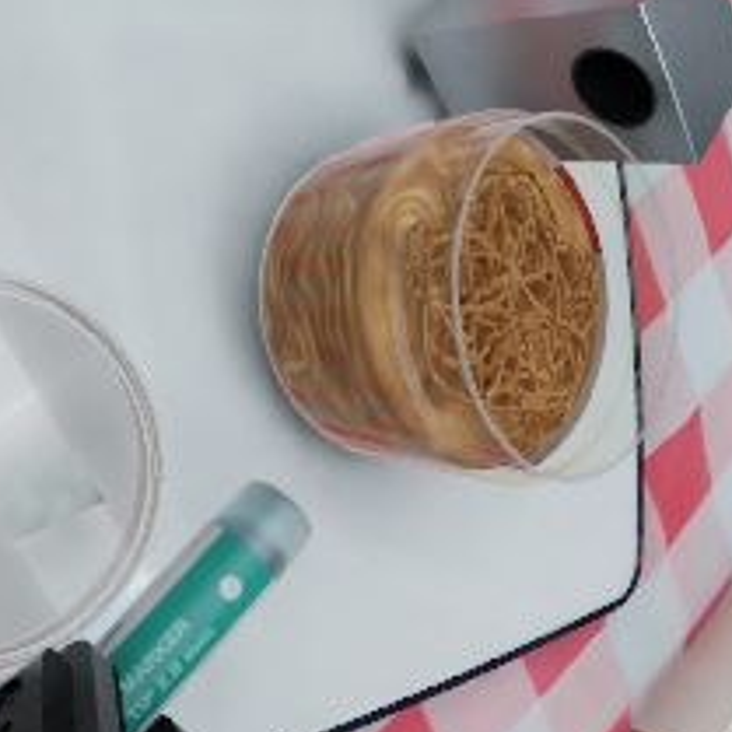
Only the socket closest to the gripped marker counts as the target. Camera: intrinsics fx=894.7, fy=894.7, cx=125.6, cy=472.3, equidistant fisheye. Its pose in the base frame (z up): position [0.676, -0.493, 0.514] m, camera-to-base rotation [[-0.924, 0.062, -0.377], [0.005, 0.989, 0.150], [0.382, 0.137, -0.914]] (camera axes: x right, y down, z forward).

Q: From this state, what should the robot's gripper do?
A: Tilt the gripped marker's back end 3° away from the camera, pivoting on its leading end. Move the gripped marker 7 mm toward the camera. Then guide it straight in.
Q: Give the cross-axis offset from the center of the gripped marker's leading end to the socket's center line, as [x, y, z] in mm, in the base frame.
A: [2.6, -2.7, 6.3]
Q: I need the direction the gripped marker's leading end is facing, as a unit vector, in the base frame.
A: [-0.75, -0.66, -0.04]
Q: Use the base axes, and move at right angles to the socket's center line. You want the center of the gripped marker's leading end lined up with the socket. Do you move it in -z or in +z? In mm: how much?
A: +z, 6 mm
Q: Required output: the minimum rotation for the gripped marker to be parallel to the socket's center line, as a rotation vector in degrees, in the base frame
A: [-1, 1, 2]
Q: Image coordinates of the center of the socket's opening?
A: [613, 88]
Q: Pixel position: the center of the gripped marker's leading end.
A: [282, 505]
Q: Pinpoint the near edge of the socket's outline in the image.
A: [631, 63]
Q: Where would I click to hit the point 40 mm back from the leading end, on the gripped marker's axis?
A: [131, 674]
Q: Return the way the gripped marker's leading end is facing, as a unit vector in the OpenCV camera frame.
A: [0.67, -0.71, 0.22]
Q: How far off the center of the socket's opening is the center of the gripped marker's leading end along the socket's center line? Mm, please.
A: 127 mm
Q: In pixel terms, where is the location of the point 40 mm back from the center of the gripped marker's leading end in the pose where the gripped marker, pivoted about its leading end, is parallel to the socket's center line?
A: [133, 677]
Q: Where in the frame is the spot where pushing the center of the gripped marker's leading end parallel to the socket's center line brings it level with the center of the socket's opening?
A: [600, 105]
